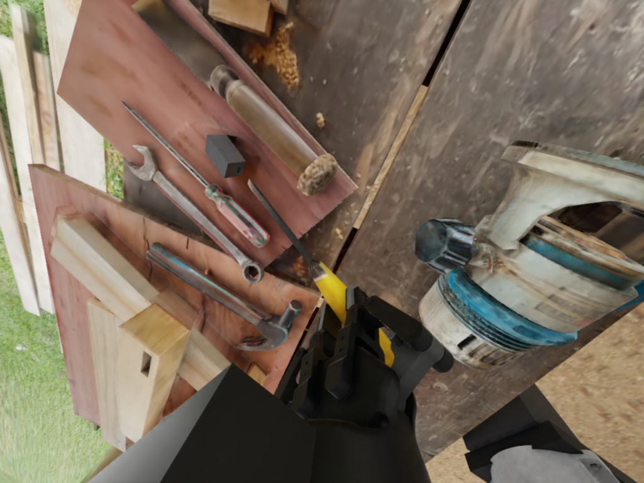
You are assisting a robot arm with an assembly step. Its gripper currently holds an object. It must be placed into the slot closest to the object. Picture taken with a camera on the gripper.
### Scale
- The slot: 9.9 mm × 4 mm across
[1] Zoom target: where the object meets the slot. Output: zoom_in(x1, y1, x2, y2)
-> zoom_in(210, 130, 310, 230)
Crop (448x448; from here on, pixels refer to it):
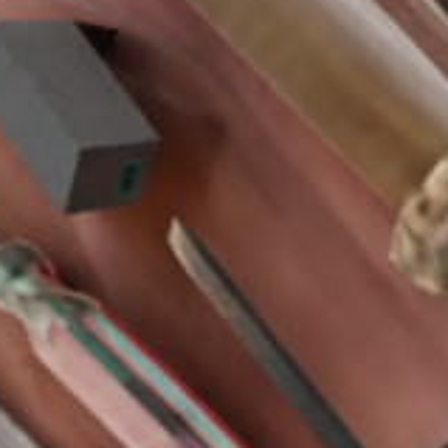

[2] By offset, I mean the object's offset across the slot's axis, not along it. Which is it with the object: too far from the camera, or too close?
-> Too far from the camera, 1.7 mm.

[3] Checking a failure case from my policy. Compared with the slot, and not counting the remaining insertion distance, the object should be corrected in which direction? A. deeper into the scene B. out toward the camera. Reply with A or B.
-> B

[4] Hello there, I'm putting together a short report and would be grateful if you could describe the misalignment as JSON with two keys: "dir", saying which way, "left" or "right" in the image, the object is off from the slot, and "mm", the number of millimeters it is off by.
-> {"dir": "right", "mm": 1.7}

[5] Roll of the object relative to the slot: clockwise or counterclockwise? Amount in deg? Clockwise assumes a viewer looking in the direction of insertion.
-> Hard to tell from this view: somewhere between 14 degrees clockwise and 16 degrees counterclockwise. A closer look or another angle would help.

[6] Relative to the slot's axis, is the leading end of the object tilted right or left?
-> left

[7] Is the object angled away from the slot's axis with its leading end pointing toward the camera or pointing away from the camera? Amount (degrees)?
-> 0 degrees
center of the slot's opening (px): (127, 179)
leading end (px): (172, 228)
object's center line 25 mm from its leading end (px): (233, 307)
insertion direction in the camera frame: [-0.60, -0.79, 0.11]
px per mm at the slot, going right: 4.2
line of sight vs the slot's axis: 56 degrees
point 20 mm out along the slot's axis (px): (174, 243)
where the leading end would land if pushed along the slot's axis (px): (136, 179)
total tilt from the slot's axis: 2 degrees
